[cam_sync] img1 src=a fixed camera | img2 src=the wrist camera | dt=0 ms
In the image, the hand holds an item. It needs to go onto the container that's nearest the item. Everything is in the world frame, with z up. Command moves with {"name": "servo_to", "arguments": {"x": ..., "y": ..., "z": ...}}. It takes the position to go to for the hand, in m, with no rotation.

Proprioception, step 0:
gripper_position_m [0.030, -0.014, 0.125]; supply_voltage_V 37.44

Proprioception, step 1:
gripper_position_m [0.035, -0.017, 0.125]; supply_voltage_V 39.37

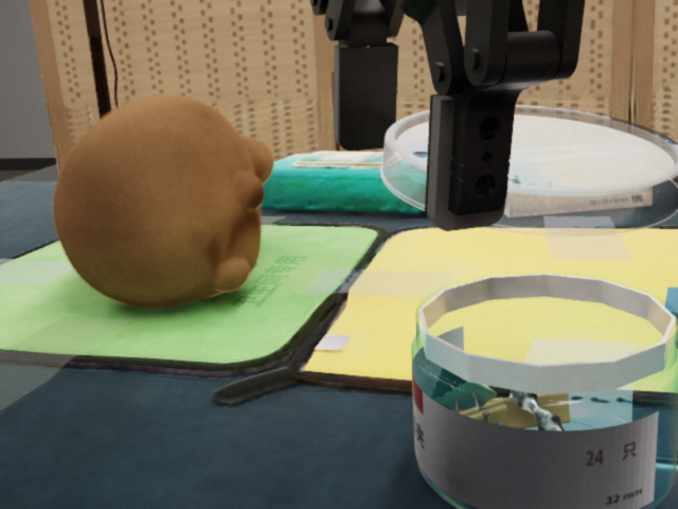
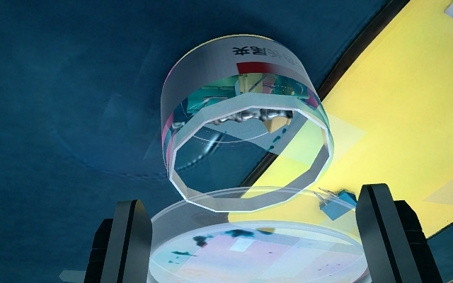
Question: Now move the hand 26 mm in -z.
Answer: {"name": "servo_to", "arguments": {"x": 0.035, "y": -0.017, "z": 0.099}}

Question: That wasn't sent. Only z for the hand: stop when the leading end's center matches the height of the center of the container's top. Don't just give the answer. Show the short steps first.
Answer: Now at [0.035, -0.017, 0.125]
Move by [0.000, 0.000, -0.056]
x: 0.035 + 0.000 = 0.035
y: -0.017 + 0.000 = -0.017
z: 0.125 - 0.056 = 0.069
Answer: {"name": "servo_to", "arguments": {"x": 0.035, "y": -0.017, "z": 0.069}}
